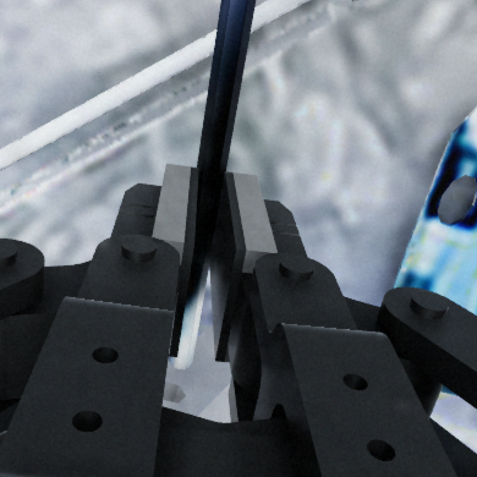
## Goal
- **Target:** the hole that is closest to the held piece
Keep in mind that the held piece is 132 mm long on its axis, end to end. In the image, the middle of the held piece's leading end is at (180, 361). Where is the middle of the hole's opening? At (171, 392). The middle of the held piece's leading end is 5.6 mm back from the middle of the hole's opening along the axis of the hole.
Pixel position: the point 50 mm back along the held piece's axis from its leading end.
(209, 181)

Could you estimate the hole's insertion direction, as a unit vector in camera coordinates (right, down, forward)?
[-0.31, 0.82, 0.48]

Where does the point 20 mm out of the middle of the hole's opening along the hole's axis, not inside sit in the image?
(195, 329)

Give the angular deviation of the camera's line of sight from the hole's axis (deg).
49°

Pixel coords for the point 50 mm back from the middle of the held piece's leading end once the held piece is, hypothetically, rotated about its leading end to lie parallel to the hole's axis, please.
(247, 184)

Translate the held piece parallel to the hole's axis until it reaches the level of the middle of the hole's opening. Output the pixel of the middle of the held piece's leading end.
(174, 378)

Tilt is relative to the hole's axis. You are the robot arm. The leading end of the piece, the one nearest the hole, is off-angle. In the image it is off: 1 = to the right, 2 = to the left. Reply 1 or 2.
1

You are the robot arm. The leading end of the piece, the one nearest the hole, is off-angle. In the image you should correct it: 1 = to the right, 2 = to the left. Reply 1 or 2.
2

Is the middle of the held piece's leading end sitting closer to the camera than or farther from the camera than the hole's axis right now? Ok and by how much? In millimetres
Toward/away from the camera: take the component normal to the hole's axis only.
Farther, 5 mm

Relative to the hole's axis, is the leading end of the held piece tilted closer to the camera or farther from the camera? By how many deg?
Farther, 5°

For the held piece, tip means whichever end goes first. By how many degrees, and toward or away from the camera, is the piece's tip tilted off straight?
5 degrees, away from the camera.
